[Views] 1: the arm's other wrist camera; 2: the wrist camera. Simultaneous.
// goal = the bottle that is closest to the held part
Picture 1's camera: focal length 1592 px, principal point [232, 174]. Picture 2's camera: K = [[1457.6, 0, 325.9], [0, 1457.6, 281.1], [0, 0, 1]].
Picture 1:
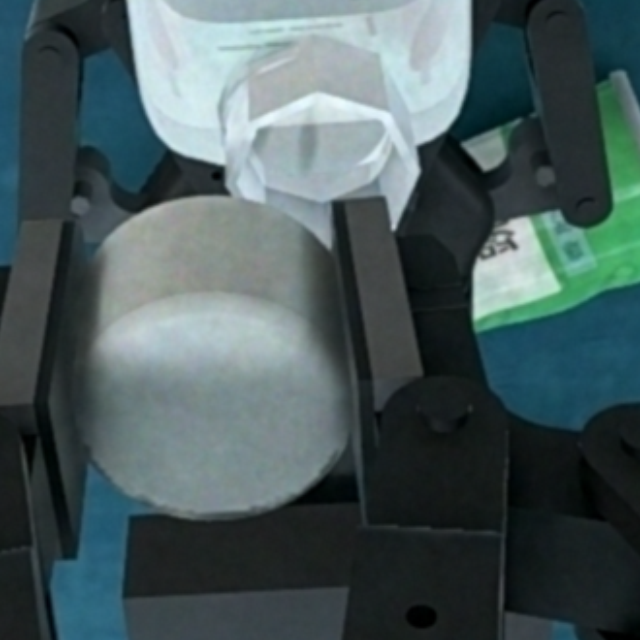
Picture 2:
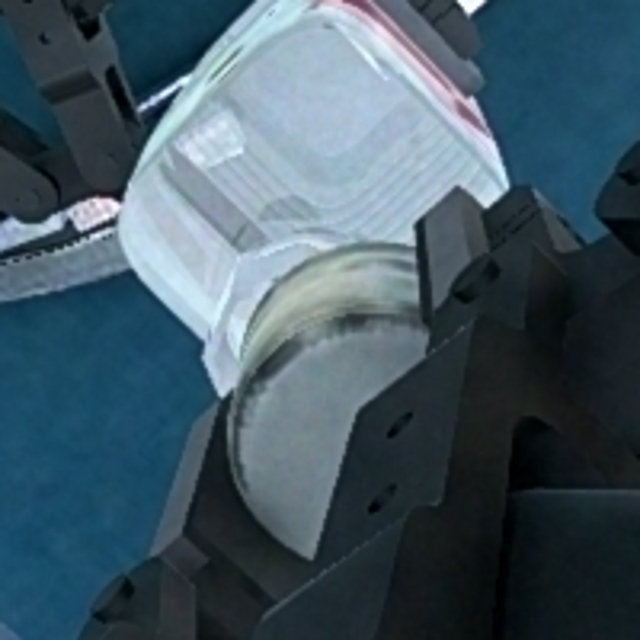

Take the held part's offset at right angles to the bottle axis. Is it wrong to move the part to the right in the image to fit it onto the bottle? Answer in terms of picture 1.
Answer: No
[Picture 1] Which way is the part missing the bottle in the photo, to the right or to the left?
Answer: It's missing it to the left.
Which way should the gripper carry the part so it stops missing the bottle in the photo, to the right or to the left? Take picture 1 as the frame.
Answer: It should carry it to the right.
